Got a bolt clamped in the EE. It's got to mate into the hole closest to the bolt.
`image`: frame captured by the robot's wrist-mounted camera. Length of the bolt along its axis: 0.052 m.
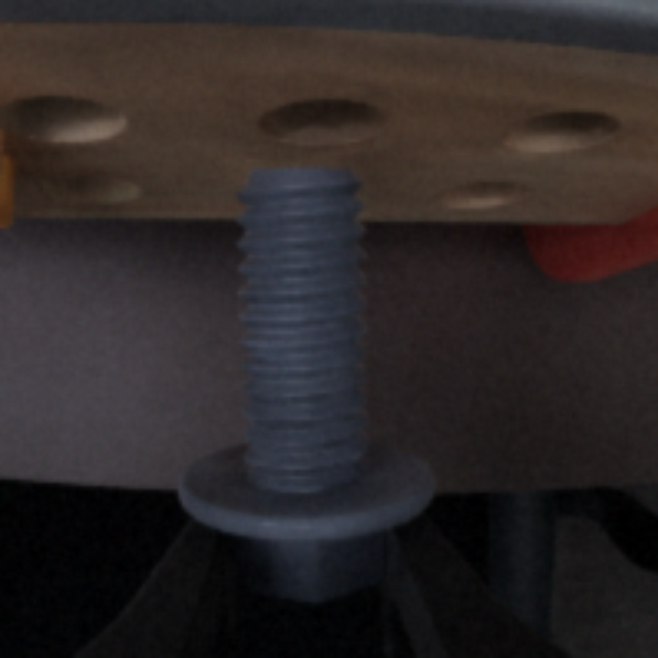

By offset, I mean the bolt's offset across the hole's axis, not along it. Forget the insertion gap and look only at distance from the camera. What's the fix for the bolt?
Move it away from the camera.
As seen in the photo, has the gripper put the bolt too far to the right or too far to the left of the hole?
It has put it too far to the left.
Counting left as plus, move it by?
-2.6 mm
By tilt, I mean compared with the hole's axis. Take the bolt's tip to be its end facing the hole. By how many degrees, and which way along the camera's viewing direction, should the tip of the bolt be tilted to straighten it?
15° away from the camera
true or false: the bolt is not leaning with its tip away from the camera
true
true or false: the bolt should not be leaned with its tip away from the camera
false
